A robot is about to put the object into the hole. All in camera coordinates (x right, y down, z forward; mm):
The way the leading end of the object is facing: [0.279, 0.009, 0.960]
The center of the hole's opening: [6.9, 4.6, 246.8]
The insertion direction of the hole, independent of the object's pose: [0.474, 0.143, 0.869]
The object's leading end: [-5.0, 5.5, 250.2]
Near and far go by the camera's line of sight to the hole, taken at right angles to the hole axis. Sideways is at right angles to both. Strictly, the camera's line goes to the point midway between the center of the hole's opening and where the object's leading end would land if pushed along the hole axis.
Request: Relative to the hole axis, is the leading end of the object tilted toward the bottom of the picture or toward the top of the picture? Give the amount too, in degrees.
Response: 5 degrees up
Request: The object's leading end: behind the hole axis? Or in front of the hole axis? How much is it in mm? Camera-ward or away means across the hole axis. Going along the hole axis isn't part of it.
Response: 11.5 mm behind
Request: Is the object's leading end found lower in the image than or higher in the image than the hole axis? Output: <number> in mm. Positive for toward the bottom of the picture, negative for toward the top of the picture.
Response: 3.9
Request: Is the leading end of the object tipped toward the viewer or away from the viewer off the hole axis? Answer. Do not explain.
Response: Away
